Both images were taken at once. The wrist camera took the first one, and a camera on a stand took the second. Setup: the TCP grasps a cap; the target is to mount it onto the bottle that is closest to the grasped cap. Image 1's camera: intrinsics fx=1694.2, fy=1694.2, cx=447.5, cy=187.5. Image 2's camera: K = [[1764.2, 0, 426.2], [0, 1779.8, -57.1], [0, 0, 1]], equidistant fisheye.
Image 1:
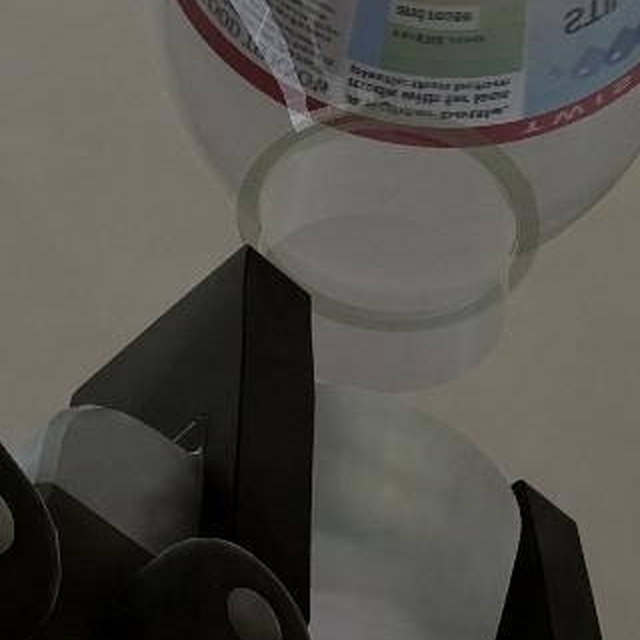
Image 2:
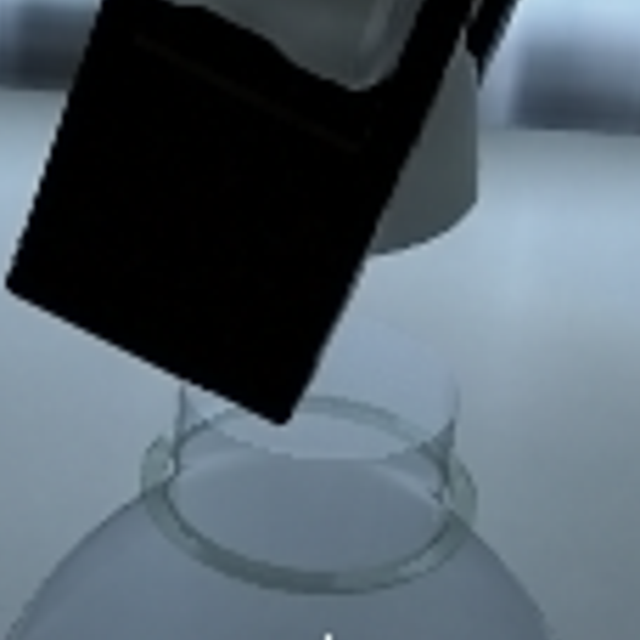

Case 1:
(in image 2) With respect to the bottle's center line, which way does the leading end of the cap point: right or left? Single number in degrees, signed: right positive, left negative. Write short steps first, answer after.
Leading end at x=288, y=193
10 mm back along its center line: x=288, y=64
If it were straight, that would be at x=300, y=69
The difference has a component of 12.9 px left
At about 13.68 px/mm, that's 12.9 / 13.68 = 0.9 mm
Its rear end leans asin(0.9 / 10) = 5° that way, so its leading end points right
Final answer: 5
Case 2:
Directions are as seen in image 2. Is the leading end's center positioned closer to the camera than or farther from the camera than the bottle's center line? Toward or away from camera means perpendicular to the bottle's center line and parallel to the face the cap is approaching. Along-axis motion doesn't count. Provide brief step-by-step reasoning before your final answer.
Image 2: leading end at x=288, y=193, bottle at x=320, y=380
Image 1: leading end at x=349, y=493, bottle at x=377, y=308
Let g be the gap along the axis, d the offset away from image 2's camera, and s the offset to the right in image 2
s ≈ -3.9 mm
In image 2 it looks 13.5 mm out along the axis: 0.85 g + 0.53 d + 0.01 s = 13.5
In image 1 it looks -0.3 mm across the axis (right is positive): -0.89 d + 0.45 s = -0.3
Solving: g = 16.9 mm, d = -1.6 mm
Final answer: closer
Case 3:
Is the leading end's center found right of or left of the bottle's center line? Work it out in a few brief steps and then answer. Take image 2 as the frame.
Leading end at x=288, y=193, bottle at x=320, y=380
Gap along the axis ≈ 17.0 mm
Pushed straight on, it lands at x=270, y=385
Its miss has a component of 48.7 px left
Scale that way ≈ 12.59 px/mm
Offset = 48.7 / 12.59 = 3.9 mm
Final answer: left
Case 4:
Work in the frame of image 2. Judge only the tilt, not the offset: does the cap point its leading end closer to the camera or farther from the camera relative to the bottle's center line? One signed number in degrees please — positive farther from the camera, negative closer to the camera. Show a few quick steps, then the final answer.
If it were straight, the cap would be seen about 64° from end-on
It's seen about 69° from end-on
Its rear end leans 69 - 64 = 5° farther from the camera, so its leading end points closer to the camera
Final answer: -5
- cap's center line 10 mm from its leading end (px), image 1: x=318, y=598
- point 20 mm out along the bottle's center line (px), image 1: x=353, y=492
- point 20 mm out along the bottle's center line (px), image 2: x=344, y=154
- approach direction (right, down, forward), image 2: [-0.12, 0.95, 0.30]
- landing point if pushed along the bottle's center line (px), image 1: x=369, y=339
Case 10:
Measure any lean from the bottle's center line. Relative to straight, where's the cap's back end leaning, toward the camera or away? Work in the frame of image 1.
It's leaning away from the camera.
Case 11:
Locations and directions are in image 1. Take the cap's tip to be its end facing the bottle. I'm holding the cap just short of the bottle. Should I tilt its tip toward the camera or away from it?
Away from the camera.
